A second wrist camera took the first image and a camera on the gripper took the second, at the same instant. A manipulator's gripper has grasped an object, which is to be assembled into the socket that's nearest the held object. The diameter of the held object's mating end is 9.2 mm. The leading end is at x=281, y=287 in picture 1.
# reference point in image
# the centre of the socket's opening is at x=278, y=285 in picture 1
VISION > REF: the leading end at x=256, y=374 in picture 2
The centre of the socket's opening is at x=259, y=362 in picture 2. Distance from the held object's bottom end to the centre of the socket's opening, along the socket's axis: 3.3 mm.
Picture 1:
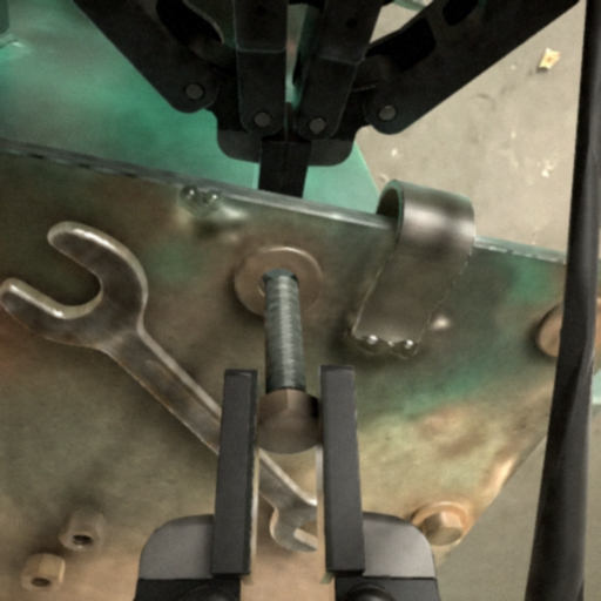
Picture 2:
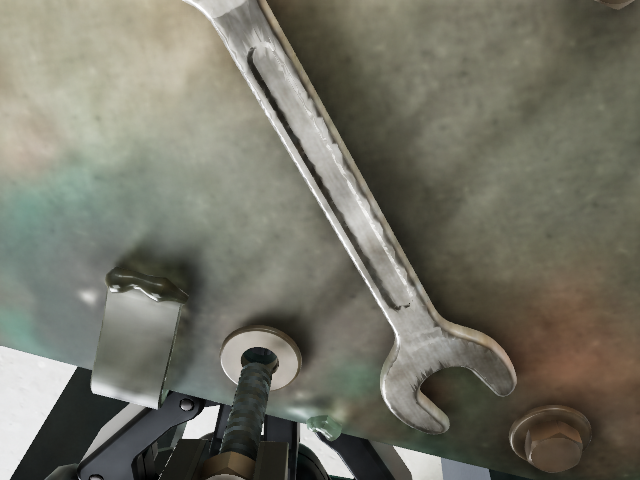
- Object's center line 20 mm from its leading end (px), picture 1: x=283, y=342
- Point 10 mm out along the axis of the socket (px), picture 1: x=280, y=308
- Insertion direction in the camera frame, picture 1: [-0.08, -0.61, 0.79]
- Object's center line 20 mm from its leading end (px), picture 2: x=246, y=420
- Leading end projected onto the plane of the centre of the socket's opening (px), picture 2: x=258, y=366
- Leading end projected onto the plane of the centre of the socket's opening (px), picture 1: x=280, y=280
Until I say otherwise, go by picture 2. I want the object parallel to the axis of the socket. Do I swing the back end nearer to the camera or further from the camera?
Further
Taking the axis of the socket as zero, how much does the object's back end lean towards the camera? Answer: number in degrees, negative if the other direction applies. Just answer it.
+5
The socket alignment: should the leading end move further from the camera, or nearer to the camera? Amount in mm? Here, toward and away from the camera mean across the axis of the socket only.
1.8 mm nearer
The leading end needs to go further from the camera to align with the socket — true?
No
